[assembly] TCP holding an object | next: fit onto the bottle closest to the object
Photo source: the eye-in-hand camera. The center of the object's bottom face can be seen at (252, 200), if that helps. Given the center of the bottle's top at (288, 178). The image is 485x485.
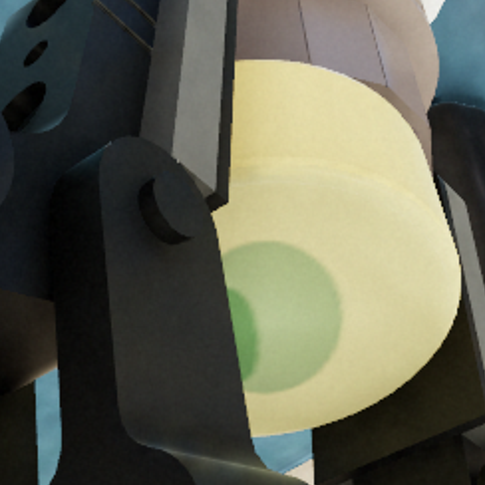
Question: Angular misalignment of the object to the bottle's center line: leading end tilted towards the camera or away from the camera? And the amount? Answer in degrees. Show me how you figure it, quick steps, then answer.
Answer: Leading end at (252, 200)
10 mm back along its center line: (259, 264)
If it were straight, that would be at (260, 271)
The difference has a component of 7.1 px towards the camera
At about 5.62 px/mm, that's 7.1 / 5.62 = 1.3 mm
Its rear end leans asin(1.3 / 10) = 7° that way, so its leading end points away from the camera
Answer: away, 7°

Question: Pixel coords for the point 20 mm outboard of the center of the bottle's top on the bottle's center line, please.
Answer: (310, 326)

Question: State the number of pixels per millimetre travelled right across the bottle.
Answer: 8.6

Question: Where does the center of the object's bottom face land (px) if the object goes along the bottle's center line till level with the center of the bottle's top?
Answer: (250, 182)
